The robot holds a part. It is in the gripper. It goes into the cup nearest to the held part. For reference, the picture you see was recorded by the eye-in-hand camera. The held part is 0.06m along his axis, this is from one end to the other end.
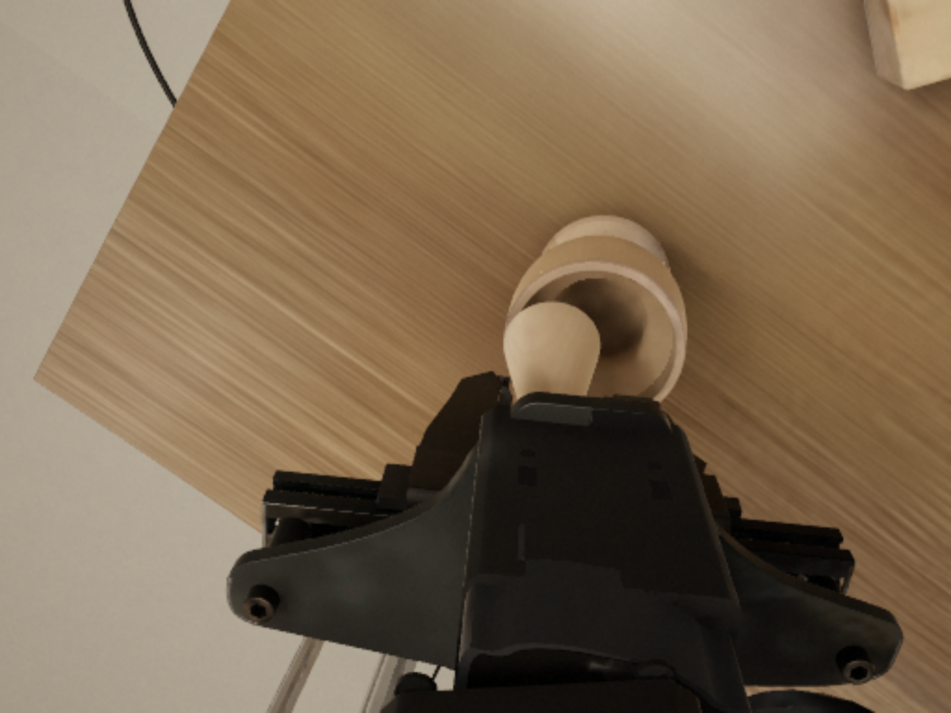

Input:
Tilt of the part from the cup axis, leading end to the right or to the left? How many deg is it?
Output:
Left, 5 degrees
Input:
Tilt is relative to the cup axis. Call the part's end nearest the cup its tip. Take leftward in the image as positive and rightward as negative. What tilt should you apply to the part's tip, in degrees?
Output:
-5°
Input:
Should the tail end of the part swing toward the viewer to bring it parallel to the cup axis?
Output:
Yes
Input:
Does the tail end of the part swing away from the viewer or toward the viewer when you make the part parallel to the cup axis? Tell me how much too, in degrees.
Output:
Toward, 4 degrees
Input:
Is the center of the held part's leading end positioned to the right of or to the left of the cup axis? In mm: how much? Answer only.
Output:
Left, 10.7 mm
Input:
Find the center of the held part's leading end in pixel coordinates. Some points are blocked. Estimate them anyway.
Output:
(551, 345)
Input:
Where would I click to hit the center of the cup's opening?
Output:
(593, 347)
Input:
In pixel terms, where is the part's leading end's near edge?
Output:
(559, 301)
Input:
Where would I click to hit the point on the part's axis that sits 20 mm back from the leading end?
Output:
(551, 382)
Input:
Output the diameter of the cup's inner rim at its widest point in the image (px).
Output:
163 px
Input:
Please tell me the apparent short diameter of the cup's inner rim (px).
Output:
148 px
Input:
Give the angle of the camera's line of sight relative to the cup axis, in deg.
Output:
23 degrees
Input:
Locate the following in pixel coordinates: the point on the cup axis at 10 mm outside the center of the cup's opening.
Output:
(591, 363)
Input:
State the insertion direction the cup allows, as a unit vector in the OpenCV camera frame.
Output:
[0.17, -0.39, 0.90]
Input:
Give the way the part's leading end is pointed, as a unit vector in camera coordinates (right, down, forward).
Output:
[0.08, -0.47, 0.88]
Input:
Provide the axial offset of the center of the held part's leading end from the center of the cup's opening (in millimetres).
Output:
3.6 mm
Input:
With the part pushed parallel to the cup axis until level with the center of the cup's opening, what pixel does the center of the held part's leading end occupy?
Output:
(553, 339)
